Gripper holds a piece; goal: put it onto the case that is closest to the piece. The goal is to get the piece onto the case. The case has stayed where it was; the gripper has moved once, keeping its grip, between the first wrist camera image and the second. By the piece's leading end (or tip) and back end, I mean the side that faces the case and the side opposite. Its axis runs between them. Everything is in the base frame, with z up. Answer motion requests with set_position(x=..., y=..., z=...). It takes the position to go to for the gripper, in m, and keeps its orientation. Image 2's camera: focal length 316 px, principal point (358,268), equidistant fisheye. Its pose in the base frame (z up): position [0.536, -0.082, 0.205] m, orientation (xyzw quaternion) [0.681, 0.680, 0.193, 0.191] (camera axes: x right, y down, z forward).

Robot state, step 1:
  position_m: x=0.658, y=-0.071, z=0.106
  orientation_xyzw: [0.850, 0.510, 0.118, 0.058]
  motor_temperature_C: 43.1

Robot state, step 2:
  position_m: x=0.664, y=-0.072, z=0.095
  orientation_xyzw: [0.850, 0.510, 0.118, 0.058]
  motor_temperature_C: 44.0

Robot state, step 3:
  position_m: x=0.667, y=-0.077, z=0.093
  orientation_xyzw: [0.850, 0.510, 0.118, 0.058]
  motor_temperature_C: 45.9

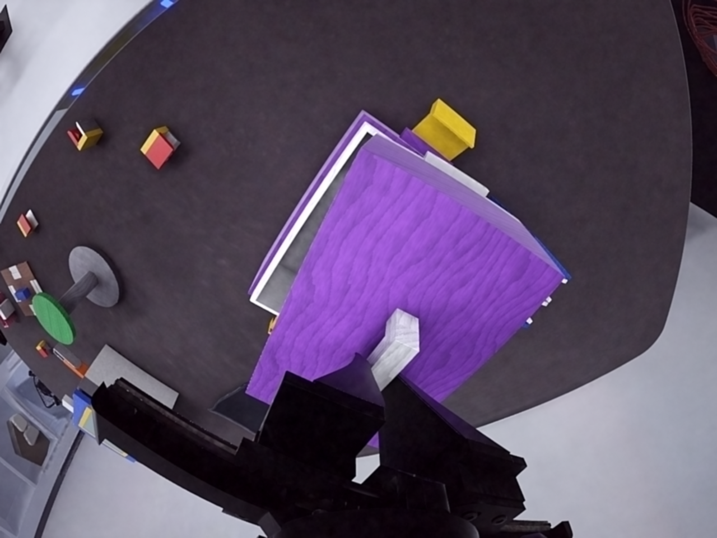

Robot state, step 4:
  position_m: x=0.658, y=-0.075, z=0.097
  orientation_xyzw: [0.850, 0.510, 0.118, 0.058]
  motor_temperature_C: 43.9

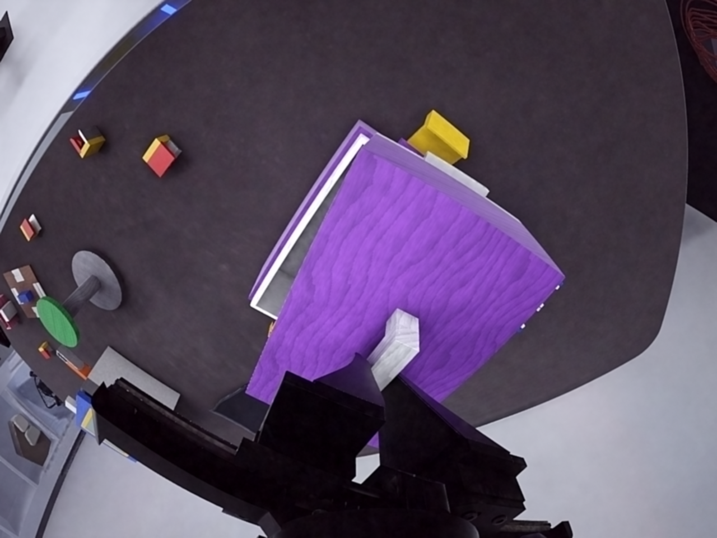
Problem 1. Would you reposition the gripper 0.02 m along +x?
set_position(x=0.678, y=-0.075, z=0.097)
